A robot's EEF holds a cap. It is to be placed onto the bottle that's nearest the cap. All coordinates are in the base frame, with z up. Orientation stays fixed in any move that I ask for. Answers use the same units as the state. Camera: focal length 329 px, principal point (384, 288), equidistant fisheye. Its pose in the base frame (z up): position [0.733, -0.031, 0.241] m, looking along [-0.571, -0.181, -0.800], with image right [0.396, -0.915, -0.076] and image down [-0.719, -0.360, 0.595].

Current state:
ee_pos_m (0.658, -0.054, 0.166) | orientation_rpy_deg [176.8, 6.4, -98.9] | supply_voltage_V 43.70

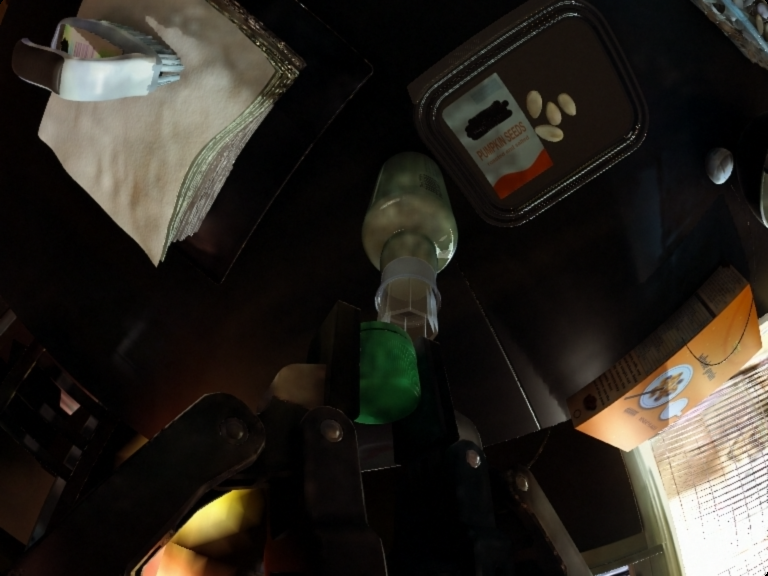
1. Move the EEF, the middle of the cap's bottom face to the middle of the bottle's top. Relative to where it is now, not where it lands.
(0.006, -0.009, -0.007)
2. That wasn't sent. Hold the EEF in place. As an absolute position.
(0.658, -0.054, 0.166)
